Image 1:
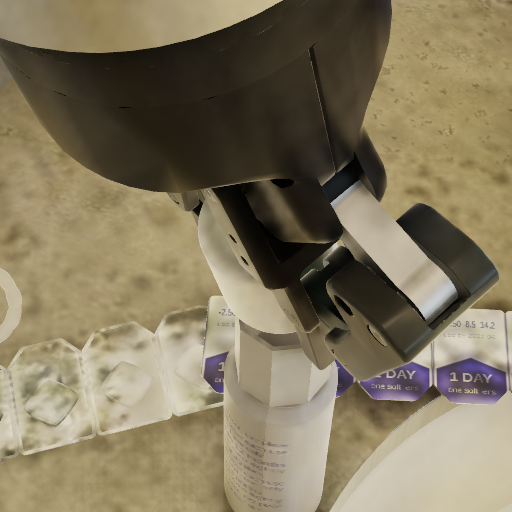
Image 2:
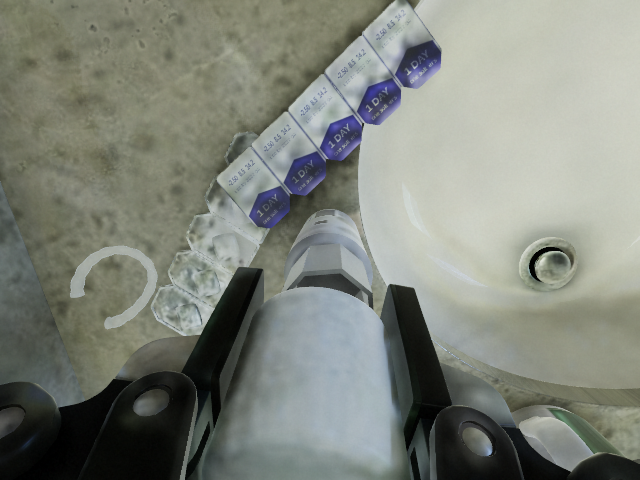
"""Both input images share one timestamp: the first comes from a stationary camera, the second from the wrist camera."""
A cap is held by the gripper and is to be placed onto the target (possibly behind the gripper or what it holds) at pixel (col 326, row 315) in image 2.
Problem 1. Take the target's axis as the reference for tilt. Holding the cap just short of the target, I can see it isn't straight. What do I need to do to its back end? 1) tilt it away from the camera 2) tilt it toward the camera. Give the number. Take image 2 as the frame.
2
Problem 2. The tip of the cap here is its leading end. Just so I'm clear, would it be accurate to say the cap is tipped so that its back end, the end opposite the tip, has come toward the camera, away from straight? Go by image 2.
No
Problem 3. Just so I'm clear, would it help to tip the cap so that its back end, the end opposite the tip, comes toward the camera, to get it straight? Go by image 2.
Yes
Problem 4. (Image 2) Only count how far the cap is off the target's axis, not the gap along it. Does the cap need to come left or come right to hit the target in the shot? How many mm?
Right, 2 mm
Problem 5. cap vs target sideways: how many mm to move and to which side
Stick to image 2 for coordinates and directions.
2 mm, right
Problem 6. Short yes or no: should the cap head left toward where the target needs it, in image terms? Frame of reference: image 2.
No
